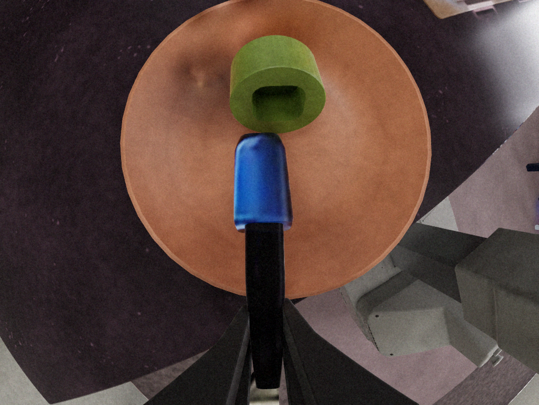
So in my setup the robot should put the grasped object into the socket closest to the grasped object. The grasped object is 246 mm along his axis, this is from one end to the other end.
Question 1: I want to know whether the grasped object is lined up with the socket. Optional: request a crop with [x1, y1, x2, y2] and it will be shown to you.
[110, 50, 400, 340]
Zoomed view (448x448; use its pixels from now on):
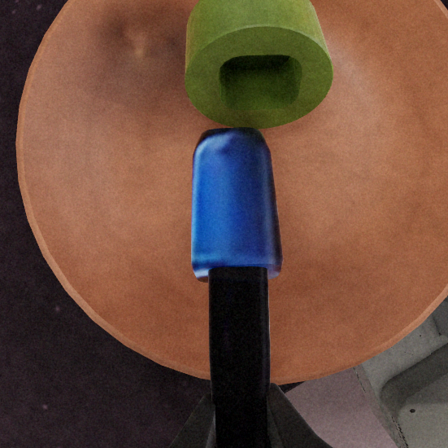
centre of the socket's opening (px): (260, 84)
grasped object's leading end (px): (230, 139)
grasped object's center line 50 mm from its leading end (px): (239, 297)
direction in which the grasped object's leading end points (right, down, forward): [-0.06, -0.95, 0.30]
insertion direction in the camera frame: [-0.07, -0.91, 0.40]
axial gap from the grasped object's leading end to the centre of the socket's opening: 21.1 mm
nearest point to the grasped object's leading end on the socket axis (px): (266, 131)
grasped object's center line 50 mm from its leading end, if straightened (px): (241, 293)
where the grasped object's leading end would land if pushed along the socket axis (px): (227, 92)
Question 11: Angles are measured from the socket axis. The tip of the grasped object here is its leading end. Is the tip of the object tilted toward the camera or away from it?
toward
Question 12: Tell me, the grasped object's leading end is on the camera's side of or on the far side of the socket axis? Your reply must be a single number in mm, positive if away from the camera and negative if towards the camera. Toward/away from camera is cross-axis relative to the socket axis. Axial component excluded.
2.5
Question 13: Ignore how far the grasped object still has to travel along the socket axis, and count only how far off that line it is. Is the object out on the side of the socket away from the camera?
Yes
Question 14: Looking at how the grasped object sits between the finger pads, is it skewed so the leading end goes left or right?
left
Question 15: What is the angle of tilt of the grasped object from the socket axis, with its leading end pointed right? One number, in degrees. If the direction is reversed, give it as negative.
1
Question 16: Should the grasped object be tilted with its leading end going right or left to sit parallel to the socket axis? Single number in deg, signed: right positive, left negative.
-1
